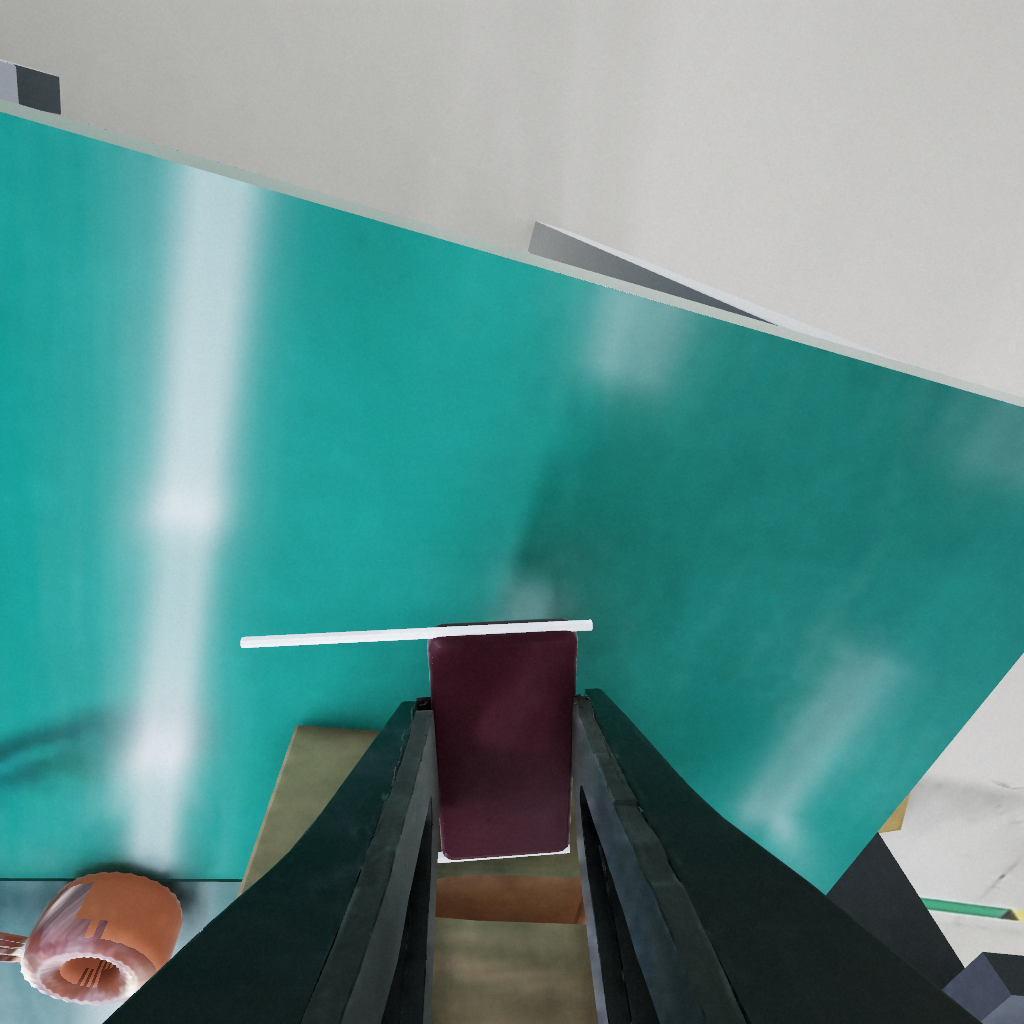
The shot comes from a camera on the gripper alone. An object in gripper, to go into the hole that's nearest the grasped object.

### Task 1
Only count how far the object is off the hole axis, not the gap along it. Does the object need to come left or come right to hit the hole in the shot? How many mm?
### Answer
Right, 6 mm
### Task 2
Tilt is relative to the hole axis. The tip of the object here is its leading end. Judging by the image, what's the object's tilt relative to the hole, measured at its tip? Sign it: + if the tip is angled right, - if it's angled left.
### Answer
10°
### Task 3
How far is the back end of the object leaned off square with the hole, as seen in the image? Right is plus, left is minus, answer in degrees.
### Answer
-10°
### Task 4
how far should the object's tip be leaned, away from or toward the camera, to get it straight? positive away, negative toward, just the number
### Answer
+8°
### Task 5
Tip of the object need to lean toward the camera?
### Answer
No
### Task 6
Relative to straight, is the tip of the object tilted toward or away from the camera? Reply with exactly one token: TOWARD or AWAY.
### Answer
TOWARD
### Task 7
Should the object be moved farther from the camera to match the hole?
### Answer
Yes
